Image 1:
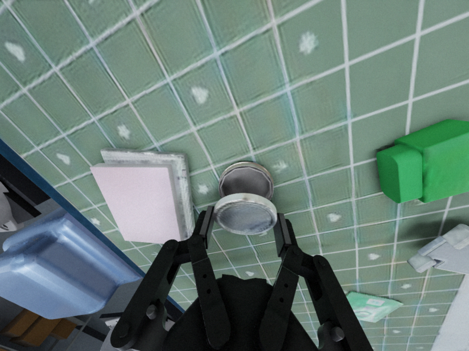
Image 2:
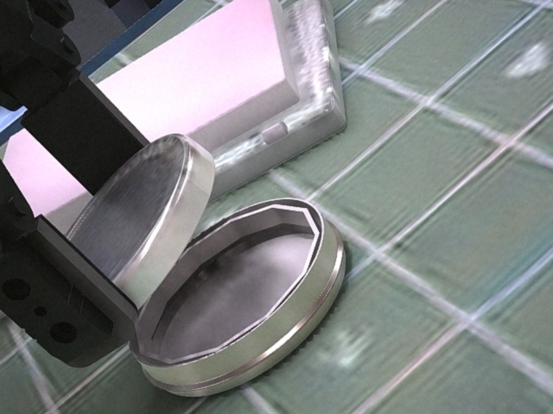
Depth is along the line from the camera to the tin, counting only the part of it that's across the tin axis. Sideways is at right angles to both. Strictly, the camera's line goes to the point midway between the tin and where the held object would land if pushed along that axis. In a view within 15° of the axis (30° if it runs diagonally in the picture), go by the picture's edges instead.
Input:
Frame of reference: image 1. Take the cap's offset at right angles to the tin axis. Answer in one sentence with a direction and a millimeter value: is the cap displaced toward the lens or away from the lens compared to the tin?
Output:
It is displaced 15 mm away from the lens.
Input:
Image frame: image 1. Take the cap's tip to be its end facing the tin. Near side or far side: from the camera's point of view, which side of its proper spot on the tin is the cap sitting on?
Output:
Far side
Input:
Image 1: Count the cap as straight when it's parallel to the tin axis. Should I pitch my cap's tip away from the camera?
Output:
Yes.
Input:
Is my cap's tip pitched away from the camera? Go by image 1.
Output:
No.
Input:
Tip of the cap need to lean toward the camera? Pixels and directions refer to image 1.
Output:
No
